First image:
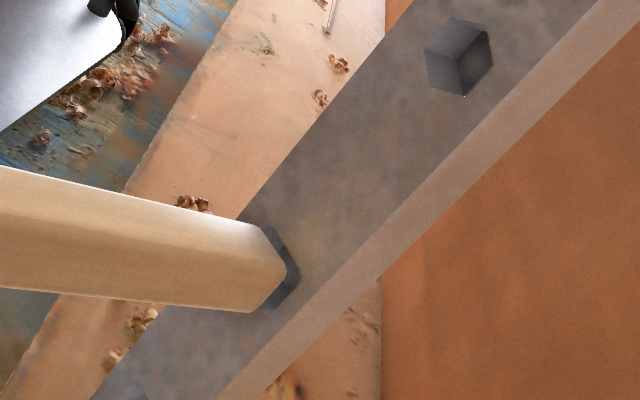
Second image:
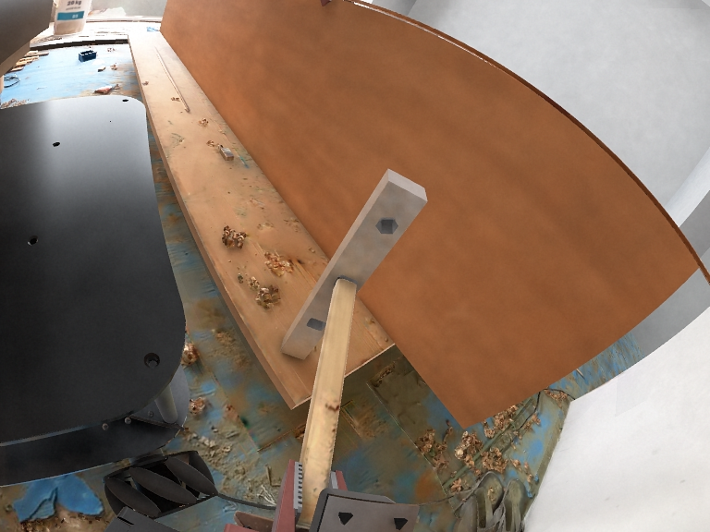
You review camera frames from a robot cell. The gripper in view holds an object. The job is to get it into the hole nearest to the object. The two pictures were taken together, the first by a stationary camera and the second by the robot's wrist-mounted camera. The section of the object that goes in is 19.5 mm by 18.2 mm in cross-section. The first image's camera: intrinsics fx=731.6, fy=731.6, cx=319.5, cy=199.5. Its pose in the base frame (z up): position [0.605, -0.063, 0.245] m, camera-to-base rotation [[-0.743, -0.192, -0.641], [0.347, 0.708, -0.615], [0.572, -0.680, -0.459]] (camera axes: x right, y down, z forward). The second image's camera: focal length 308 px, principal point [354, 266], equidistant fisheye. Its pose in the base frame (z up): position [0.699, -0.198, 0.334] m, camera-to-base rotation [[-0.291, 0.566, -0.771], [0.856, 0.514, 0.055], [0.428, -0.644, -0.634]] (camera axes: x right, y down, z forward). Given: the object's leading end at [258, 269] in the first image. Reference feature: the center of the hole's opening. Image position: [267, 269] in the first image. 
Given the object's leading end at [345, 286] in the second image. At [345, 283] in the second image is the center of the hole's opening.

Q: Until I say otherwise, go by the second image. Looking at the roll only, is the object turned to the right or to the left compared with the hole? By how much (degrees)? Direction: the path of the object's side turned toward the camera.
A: Left, 6°
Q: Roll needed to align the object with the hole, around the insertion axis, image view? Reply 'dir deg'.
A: cw 6
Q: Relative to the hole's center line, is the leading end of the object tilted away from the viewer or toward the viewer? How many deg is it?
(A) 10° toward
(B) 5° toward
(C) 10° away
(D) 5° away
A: C
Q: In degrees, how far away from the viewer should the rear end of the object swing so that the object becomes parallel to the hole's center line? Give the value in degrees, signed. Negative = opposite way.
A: 10
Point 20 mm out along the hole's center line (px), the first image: [214, 274]
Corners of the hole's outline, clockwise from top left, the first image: [269, 220], [305, 277], [266, 319], [233, 262]
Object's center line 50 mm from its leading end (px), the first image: [114, 245]
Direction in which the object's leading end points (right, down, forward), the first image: [0.57, 0.18, 0.80]
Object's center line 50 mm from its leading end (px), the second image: [339, 321]
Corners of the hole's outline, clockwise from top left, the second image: [340, 273], [359, 281], [350, 293], [332, 285]
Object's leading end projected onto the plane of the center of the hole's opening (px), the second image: [345, 283]
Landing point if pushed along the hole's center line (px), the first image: [267, 268]
